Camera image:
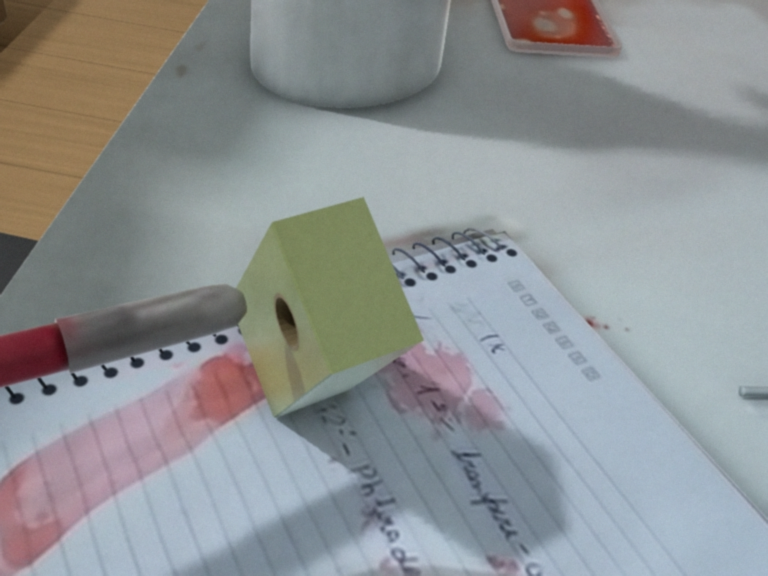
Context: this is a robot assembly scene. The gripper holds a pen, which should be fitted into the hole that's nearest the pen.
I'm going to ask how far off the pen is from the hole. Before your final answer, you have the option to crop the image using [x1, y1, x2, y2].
[60, 140, 390, 470]
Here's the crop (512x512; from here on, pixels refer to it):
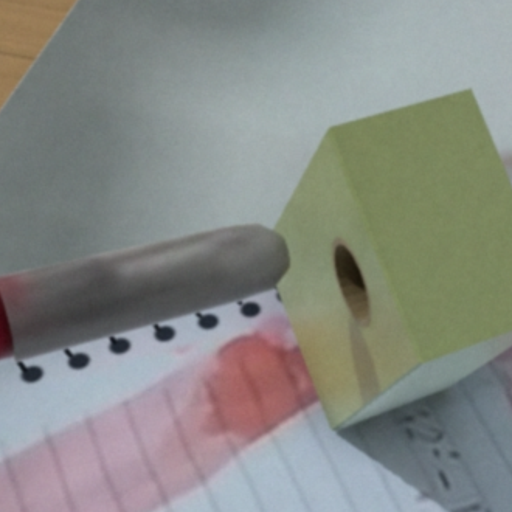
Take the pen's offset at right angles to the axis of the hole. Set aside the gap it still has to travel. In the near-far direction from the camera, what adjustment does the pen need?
Move it nearer the camera.
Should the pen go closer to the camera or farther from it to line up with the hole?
Closer
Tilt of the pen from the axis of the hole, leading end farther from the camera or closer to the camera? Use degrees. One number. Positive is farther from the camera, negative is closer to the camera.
3
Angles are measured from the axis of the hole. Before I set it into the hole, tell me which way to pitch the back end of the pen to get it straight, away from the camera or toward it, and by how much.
Away from the camera by 3°
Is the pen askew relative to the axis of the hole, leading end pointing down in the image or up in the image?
Down
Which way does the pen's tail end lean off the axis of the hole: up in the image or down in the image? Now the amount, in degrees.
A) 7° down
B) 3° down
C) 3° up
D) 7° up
C
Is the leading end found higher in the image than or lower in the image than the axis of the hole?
Higher
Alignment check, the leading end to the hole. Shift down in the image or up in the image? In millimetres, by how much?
Down, 7.6 mm
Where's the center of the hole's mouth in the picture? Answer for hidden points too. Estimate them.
[351, 282]
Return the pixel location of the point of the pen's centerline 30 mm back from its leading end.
[83, 300]
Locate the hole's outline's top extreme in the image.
[338, 244]
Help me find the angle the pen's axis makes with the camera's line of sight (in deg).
72°
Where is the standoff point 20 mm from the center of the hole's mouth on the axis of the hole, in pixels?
[224, 324]
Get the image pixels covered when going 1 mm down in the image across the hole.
6.6
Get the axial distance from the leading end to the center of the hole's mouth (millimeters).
7.6 mm
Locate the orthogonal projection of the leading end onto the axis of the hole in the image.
[304, 298]
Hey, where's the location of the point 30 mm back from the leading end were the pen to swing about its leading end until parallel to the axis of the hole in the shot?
[85, 313]
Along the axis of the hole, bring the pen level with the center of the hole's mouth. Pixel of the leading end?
[332, 236]
